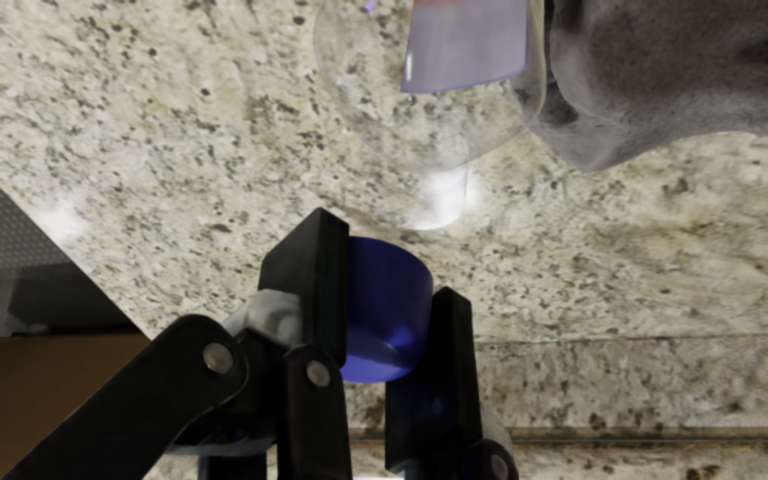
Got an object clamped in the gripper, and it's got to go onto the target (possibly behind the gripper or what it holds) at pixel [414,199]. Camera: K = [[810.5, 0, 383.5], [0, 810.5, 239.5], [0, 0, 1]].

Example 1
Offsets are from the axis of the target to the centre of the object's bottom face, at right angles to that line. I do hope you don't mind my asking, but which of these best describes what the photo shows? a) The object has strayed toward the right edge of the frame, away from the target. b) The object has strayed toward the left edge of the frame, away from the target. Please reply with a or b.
b

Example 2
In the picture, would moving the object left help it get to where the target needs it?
No

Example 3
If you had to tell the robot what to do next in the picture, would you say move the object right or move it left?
I'd say move it right.

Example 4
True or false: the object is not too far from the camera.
True

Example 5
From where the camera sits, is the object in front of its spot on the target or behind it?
in front
